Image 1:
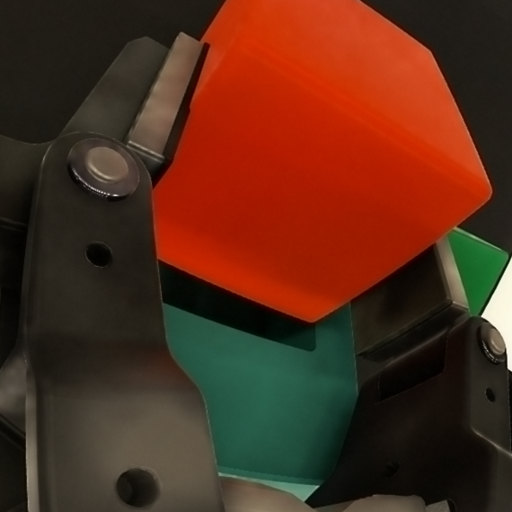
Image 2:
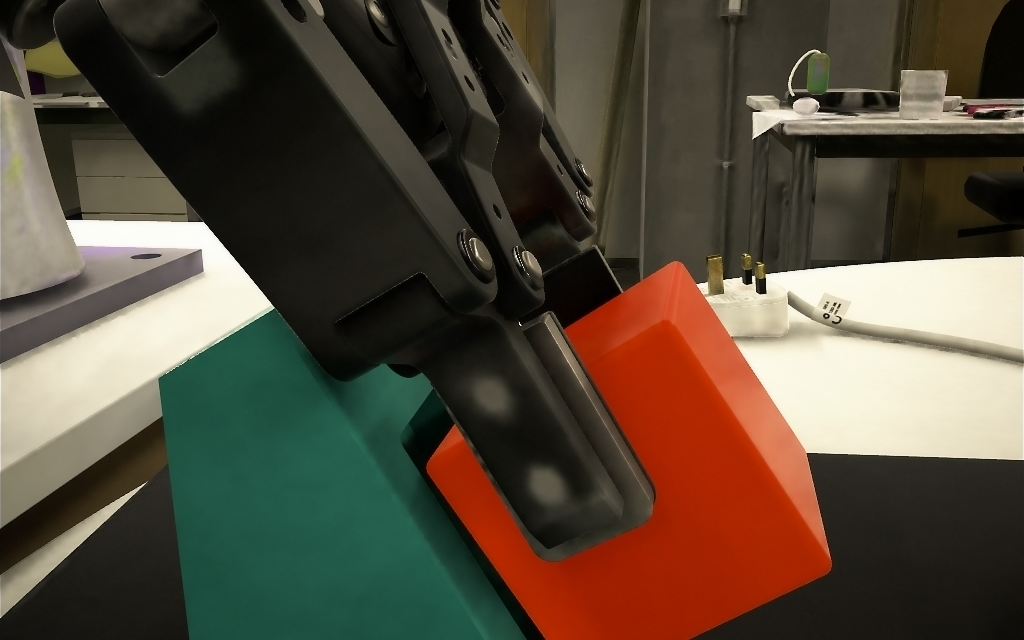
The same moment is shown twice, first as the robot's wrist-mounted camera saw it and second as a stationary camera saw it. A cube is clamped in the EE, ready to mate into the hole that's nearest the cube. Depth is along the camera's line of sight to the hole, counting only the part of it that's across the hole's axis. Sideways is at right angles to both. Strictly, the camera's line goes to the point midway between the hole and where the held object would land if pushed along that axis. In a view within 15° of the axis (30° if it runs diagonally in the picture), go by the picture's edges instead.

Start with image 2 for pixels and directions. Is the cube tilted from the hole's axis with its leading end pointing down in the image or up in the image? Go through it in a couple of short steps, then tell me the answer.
Leading end at [527, 518]
30 mm back along its center line: [656, 447]
If it were straight, that would be at [661, 455]
The difference has a component of 9.5 px up in the image
At about 5.4 px/mm, that's 9.5 / 5.4 = 1.8 mm
Its tail end leans asin(1.8 / 30) = 3° that way, so its leading end points down in the image
Answer: down

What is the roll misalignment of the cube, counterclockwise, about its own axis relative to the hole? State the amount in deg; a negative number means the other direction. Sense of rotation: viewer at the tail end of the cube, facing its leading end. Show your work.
Across its leading end, its midline runs from [456, 416] to [596, 617]
Matched to the hole, that would run from [455, 418] to [597, 615]
So it's rolled about 2° clockwise
Answer: -2

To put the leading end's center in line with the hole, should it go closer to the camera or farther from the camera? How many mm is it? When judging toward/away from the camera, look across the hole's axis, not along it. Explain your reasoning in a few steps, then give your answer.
Image 2: leading end at [527, 518], hole at [501, 494]
Image 1: leading end at [232, 201], hole at [223, 226]
Let g be the gap along the axis, d the offset away from image 2's camera, and s the offset downward in image 2
s ≈ 6.5 mm
In image 2 it looks 2.6 mm out along the axis: 0.93 g + 0.37 d - 0.01 s = 2.6
In image 1 it looks -2.4 mm across the axis (right is positive): -1.0 d - 0.09 s = -2.4
Solving: g = 2.1 mm, d = 1.8 mm
Answer: closer, 1.8 mm

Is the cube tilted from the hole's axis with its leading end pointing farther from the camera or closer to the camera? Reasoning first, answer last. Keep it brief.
If it were straight, the cube would be seen about 69° from end-on
It's seen about 67° from end-on
Its tail end leans 69 - 67 = 2° closer to the camera, so its leading end points farther from the camera
Answer: farther
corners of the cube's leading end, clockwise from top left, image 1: [166, 93], [315, 175], [312, 327], [102, 235]
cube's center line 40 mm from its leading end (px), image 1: [339, 83]
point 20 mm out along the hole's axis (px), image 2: [588, 451]
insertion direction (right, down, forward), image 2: [-0.84, 0.46, 0.28]
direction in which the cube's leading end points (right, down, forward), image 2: [-0.80, 0.51, 0.31]
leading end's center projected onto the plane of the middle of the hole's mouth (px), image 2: [518, 523]
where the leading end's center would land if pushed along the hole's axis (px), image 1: [227, 206]

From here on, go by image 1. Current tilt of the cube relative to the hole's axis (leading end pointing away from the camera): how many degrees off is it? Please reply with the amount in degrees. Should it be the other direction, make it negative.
+3

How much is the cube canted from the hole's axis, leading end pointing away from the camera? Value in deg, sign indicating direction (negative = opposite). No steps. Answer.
+3

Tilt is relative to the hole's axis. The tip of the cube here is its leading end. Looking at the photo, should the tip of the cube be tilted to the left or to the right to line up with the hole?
To the right.

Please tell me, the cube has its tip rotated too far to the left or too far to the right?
Too far to the left.
